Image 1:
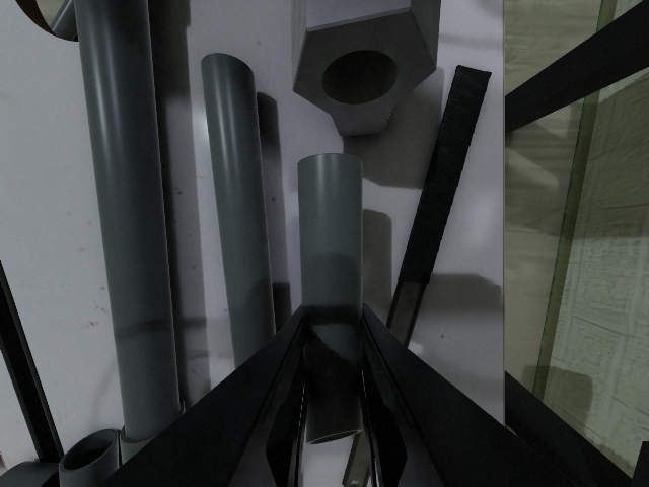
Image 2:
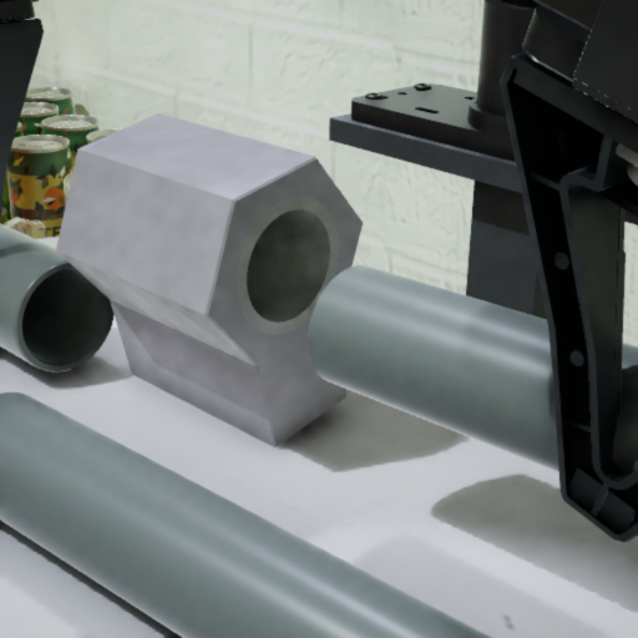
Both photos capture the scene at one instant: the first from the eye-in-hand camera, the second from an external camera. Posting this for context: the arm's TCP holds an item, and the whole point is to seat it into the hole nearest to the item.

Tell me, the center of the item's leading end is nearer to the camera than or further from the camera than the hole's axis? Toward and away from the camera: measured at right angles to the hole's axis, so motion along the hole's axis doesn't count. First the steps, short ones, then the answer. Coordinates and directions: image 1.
Image 1: leading end at (329, 164), hole at (358, 82)
Image 2: leading end at (348, 324), hole at (289, 266)
Let g be the gap along the axis, d the offset away from image 1's camera, and s the offset to the right in image 1
s ≈ -10.8 mm
In image 1 it looks 25.1 mm out along the axis: 0.84 g + 0.54 d + 0.04 s = 25.1
In image 2 it looks 7.3 mm across the axis (down is positive): 0.85 d - 0.53 s = 7.3
Solving: g = 29.2 mm, d = 1.9 mm
Answer: further
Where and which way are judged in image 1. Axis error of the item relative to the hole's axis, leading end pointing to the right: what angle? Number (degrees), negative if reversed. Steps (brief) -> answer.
Leading end at (329, 164)
50 mm back along its center line: (331, 283)
If it were straight, that would be at (328, 282)
The difference has a component of 2.9 px to the right
At about 2.27 px/mm, that's 2.9 / 2.27 = 1.3 mm
Its back end leans asin(1.3 / 50) = 1° that way, so its leading end points to the left
Answer: -1
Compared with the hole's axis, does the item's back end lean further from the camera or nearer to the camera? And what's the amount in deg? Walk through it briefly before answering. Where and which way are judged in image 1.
Leading end at (329, 164)
50 mm back along its center line: (331, 283)
If it were straight, that would be at (328, 282)
The difference has a component of 0.9 px nearer to the camera
At about 0.76 px/mm, that's 0.9 / 0.76 = 1.2 mm
Its back end leans asin(1.2 / 50) = 1° that way, so its leading end points further from the camera
Answer: nearer, 1°
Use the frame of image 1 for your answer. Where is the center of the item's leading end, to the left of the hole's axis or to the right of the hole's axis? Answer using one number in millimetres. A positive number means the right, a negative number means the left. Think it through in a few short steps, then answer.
Leading end at (329, 164), hole at (358, 82)
Gap along the axis ≈ 29.1 mm
Pushed straight in, it lands at (330, 87)
Its miss has a component of 28.4 px to the left
Scale that way ≈ 2.62 px/mm
Offset = 28.4 / 2.62 = 10.8 mm
Answer: -10.8
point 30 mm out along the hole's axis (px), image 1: (356, 165)
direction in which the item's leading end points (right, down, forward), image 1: [-0.02, -0.99, -0.10]
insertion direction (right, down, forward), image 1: [0.00, -0.99, -0.13]
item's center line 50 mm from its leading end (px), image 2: (546, 392)
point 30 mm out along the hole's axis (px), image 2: (384, 301)
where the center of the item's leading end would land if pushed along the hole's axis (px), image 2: (257, 287)
